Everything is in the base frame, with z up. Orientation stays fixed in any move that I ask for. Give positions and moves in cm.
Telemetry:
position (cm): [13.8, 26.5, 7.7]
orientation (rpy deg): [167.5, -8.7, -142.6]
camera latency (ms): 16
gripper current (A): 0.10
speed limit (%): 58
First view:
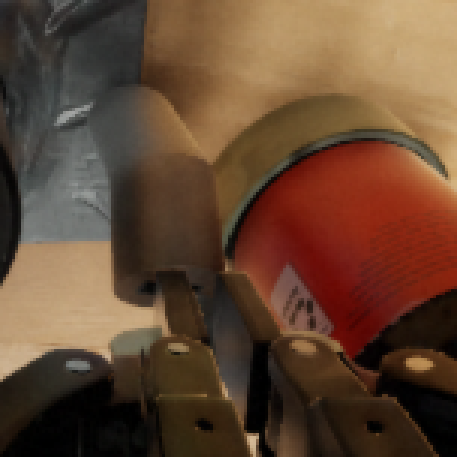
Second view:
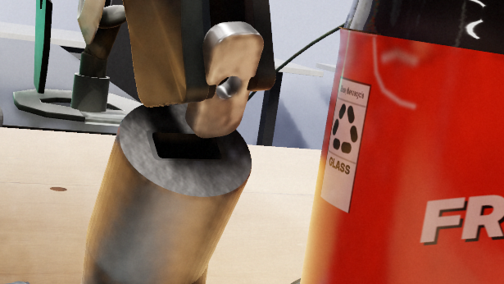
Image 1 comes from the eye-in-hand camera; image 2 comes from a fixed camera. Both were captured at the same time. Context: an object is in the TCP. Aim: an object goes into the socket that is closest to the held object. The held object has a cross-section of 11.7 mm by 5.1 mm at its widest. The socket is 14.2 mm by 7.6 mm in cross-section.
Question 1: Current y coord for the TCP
26.5
